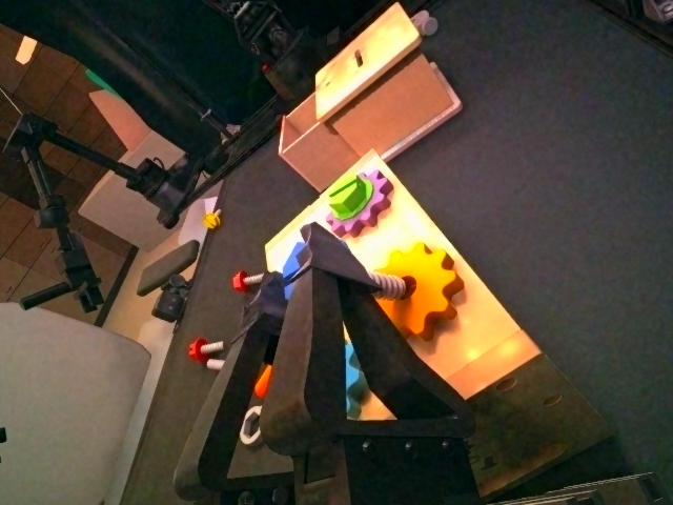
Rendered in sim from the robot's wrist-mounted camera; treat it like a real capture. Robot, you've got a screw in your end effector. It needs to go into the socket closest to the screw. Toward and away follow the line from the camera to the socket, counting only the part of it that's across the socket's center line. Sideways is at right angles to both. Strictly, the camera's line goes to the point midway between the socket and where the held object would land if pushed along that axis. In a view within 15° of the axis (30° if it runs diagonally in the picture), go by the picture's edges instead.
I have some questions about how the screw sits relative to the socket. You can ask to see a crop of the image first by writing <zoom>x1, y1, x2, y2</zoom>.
<zoom>350, 230, 460, 340</zoom>
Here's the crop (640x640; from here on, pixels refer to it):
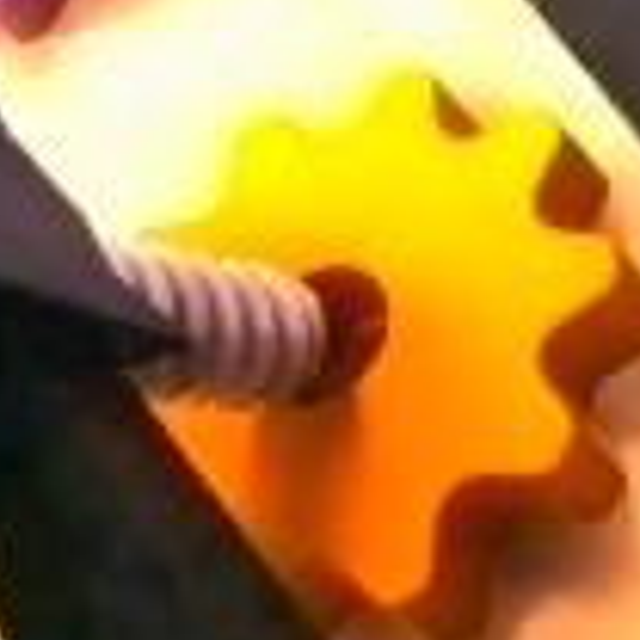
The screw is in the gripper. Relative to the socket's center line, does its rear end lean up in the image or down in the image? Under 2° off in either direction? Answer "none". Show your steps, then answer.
Leading end at [279, 337]
10 mm back along its center line: [199, 323]
If it were straight, that would be at [213, 280]
The difference has a component of 41.7 px down in the image
At about 12.28 px/mm, that's 41.7 / 12.28 = 3.4 mm
Its rear end leans asin(3.4 / 10) = 20° that way, so its leading end points up in the image
Final answer: down
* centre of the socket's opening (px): [318, 334]
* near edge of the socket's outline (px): [364, 374]
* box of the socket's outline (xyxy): [251, 265, 388, 406]
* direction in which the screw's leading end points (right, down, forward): [0.75, 0.17, 0.64]
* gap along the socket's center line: 3.9 mm
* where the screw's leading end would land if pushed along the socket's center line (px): [303, 358]
